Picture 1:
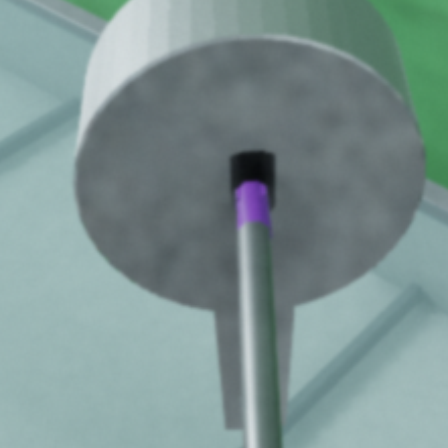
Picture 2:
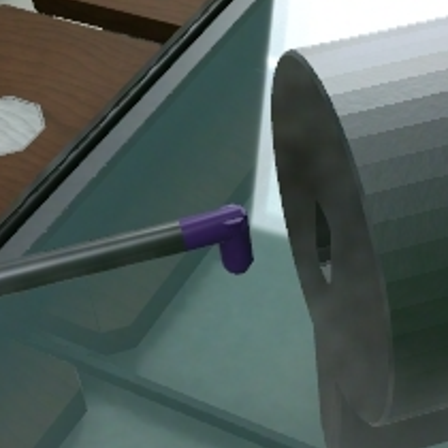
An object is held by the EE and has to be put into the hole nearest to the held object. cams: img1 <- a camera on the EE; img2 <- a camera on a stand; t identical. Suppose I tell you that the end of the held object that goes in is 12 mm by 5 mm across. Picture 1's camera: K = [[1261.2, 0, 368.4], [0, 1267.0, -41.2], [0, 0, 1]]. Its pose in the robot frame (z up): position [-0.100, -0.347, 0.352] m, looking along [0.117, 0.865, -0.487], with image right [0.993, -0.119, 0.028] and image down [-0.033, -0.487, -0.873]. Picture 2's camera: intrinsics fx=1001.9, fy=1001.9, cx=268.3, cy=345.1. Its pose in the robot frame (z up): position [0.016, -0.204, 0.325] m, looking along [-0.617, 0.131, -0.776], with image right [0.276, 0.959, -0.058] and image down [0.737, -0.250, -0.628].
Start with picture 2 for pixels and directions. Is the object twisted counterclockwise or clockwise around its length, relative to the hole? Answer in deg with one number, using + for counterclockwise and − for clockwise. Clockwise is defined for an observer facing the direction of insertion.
5.3
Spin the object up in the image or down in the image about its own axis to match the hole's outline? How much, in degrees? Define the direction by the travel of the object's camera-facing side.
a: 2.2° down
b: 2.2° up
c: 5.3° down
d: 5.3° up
c
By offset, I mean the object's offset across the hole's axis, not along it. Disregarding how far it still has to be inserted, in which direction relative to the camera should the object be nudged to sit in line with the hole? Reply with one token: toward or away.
away
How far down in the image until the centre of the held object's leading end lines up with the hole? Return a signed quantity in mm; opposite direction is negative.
3.9
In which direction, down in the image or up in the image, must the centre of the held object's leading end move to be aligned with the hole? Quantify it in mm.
Down, 3.9 mm
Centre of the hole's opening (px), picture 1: (253, 184)
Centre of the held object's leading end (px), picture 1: (254, 206)
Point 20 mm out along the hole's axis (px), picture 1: (257, 263)
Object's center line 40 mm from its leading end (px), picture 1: (262, 397)
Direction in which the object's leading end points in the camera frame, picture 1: [-0.11, -0.49, 0.86]
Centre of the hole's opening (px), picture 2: (323, 243)
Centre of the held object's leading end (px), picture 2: (249, 237)
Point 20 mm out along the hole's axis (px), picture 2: (205, 273)
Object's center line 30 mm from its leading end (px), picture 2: (63, 282)
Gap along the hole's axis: 12.2 mm
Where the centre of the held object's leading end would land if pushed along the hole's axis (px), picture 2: (322, 219)
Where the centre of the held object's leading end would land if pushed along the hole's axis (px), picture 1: (251, 160)
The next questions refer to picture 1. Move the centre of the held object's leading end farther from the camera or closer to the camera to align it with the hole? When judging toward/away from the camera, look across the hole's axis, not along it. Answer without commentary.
Farther
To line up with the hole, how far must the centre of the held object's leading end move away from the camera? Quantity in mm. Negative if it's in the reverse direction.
5.4
